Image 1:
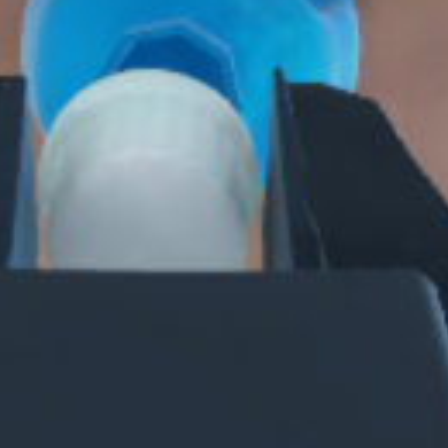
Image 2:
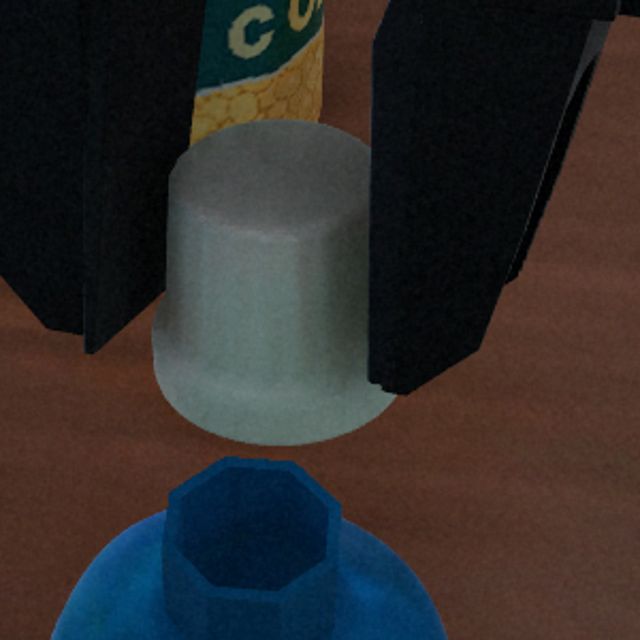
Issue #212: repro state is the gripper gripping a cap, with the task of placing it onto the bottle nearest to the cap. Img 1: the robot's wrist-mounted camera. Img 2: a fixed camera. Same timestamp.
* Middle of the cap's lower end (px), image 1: [149, 171]
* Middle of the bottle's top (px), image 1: [167, 97]
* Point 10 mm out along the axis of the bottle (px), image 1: [162, 108]
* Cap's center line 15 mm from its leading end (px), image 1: [147, 215]
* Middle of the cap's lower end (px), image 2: [280, 365]
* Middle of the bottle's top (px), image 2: [252, 526]
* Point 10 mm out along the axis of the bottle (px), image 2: [252, 469]
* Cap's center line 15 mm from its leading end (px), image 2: [278, 247]
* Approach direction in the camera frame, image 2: [0.06, 0.68, 0.73]
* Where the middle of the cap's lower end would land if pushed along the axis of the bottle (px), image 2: [277, 486]
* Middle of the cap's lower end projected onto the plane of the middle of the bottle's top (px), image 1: [159, 141]
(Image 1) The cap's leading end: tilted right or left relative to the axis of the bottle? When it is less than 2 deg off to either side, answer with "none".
Left
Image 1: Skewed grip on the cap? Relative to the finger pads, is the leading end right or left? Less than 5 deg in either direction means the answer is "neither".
neither
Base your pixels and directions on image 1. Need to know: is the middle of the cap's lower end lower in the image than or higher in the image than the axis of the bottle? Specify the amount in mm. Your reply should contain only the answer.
6.2 mm lower
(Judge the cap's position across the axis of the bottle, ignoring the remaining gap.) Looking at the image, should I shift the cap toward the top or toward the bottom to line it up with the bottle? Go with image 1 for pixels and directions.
Shift it toward the top of the image.
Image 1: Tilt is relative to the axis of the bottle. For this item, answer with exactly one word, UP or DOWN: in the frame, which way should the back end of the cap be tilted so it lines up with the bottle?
UP
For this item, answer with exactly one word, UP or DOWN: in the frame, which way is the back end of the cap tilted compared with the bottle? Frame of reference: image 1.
DOWN
